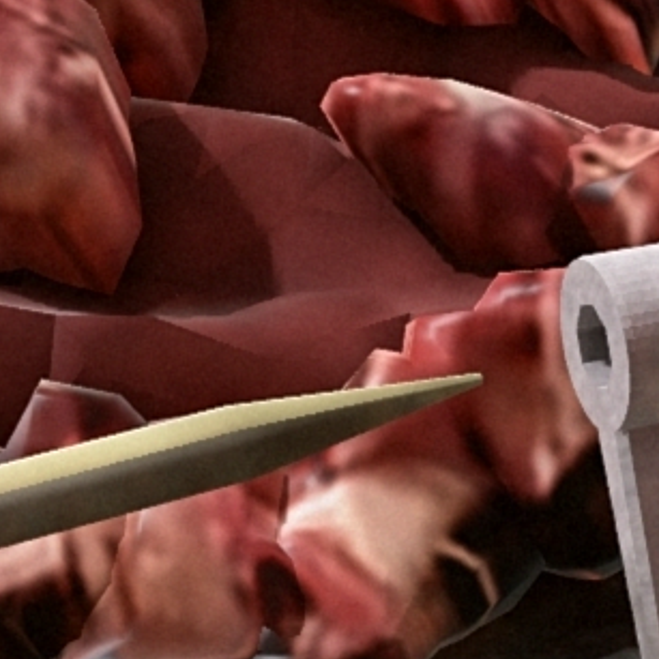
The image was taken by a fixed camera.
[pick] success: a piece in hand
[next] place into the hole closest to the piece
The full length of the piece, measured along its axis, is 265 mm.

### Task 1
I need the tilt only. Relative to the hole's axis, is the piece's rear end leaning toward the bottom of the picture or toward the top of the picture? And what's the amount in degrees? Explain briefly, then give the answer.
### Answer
Leading end at (480, 378)
20 mm back along its center line: (175, 460)
If it were straight, that would be at (170, 435)
The difference has a component of 24.9 px toward the bottom of the picture
At about 16.49 px/mm, that's 24.9 / 16.49 = 1.5 mm
Its rear end leans asin(1.5 / 20) = 4° that way, so its leading end points toward the top of the picture
So: Down, 4°
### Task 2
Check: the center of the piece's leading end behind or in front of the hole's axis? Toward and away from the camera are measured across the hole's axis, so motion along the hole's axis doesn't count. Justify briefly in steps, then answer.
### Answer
Leading end at (480, 378), hole at (593, 346)
Gap along the axis ≈ 7.5 mm
Pushed straight in, it lands at (587, 358)
Its miss has a component of 8.5 px away from the viewer
Scale that way ≈ 5.31 px/mm
Offset = 8.5 / 5.31 = 1.6 mm
So: Behind
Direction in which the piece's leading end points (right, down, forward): [0.88, -0.29, 0.38]
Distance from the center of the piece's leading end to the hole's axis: 1.8 mm
